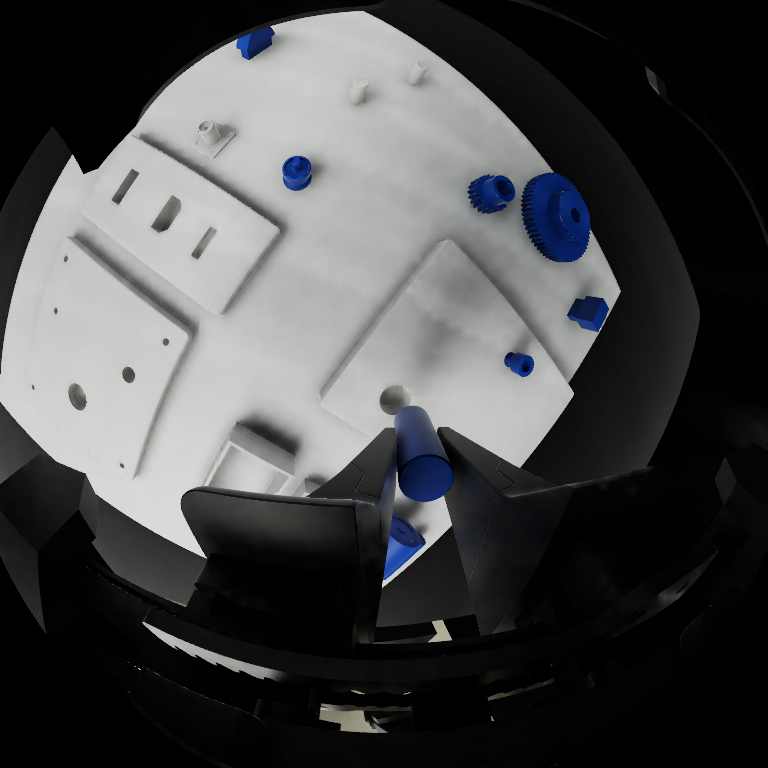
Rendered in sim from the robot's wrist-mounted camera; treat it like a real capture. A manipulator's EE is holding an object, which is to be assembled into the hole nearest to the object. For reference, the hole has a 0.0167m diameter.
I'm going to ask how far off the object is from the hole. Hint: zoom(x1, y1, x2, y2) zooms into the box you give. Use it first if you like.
zoom(330, 360, 500, 530)
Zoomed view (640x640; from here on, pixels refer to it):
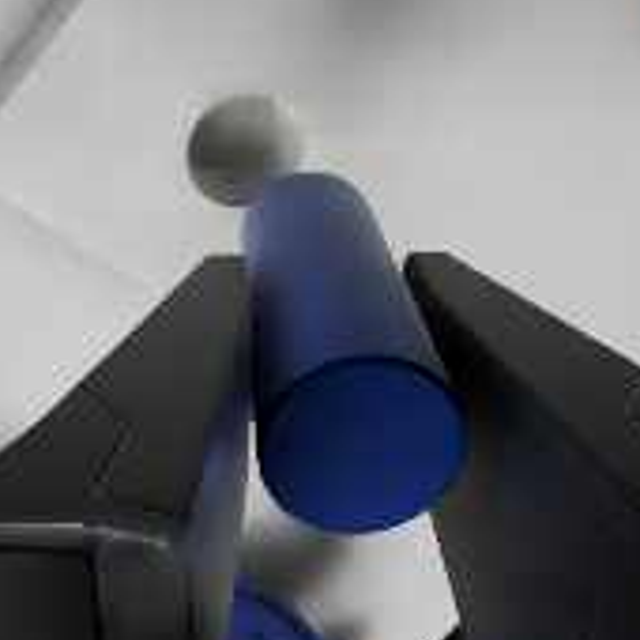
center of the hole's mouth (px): [247, 150]
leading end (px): [308, 236]
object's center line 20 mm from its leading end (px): [325, 303]
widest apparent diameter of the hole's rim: 123 px
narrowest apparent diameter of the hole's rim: 108 px
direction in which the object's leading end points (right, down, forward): [0.01, -0.20, 0.98]
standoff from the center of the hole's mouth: 25 mm
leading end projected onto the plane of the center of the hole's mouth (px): [246, 156]
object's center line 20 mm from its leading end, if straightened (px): [375, 321]
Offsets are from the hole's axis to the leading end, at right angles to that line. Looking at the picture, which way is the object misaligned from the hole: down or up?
Down
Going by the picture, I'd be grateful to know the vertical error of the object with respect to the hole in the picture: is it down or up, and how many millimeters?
Down, 1 mm
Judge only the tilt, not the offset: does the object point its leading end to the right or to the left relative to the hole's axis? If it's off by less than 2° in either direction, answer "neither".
right
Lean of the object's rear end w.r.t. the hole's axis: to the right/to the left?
left
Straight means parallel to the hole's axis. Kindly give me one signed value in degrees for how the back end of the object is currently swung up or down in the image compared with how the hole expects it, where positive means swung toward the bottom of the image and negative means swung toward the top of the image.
-7.3°
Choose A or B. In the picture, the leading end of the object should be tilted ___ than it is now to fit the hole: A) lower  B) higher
B
